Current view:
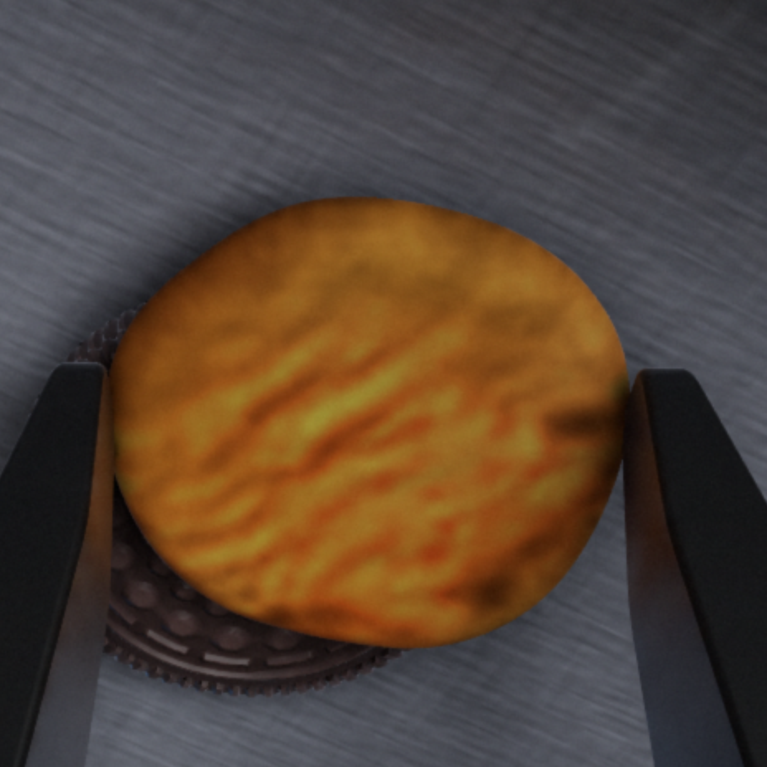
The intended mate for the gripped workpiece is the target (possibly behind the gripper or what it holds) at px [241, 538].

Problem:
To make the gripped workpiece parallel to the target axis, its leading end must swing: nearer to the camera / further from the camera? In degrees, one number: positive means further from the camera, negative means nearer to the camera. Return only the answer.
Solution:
-0.4
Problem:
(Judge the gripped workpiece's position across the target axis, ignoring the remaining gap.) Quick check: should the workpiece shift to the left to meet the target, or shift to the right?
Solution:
It should shift to the left.
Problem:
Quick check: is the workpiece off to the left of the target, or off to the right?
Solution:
It's off to the right.
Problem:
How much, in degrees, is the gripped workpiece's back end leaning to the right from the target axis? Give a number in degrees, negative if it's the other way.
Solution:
-1.1
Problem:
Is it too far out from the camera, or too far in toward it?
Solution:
Too far in toward the camera, 14 mm.
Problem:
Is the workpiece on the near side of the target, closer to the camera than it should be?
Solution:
Yes
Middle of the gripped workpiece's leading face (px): (366, 415)
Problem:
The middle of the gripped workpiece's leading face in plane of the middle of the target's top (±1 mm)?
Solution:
Yes
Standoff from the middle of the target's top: 1 mm
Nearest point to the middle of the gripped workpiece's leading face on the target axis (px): (241, 545)
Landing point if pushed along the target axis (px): (366, 408)
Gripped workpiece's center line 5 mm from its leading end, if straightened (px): (369, 448)
